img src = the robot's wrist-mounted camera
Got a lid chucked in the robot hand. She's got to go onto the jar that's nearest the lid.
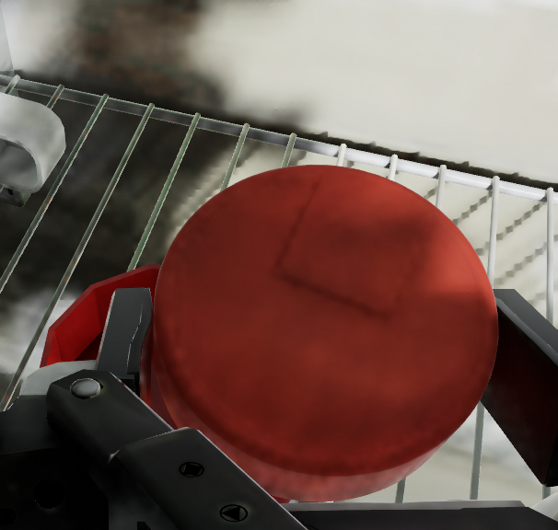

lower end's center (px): [309, 346]
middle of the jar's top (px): [169, 364]
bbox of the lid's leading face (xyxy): [154, 215, 465, 502]
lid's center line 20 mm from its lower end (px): [323, 307]
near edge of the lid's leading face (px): [297, 504]
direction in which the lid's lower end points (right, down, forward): [-0.01, 0.46, 0.89]
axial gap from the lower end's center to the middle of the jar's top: 12 mm
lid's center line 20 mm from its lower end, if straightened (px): [323, 289]
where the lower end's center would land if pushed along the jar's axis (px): [302, 375]

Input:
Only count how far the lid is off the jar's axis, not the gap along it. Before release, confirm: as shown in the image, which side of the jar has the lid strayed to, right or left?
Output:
Right

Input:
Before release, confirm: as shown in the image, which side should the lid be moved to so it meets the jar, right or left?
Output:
Left

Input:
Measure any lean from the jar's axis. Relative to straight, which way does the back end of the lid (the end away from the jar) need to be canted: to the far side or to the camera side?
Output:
Far side

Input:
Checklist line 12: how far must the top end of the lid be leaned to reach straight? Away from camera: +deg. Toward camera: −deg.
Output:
11.0°
